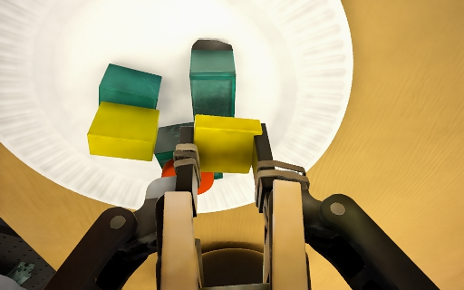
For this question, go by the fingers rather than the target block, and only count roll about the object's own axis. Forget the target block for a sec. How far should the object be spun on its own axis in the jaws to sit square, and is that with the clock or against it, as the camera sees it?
10.1 degrees against the clock

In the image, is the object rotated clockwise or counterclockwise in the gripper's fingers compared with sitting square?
clockwise

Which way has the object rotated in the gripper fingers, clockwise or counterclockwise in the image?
Clockwise

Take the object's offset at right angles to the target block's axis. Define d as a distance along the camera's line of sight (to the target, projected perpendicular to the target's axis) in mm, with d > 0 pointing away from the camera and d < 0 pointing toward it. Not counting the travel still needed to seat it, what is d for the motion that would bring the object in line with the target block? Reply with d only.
-5.0

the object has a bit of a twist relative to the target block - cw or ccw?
cw

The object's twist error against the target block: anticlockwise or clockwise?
The twist error is clockwise.

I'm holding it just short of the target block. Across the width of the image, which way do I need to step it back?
To the left.

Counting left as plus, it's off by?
-4.3 mm

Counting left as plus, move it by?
4.3 mm
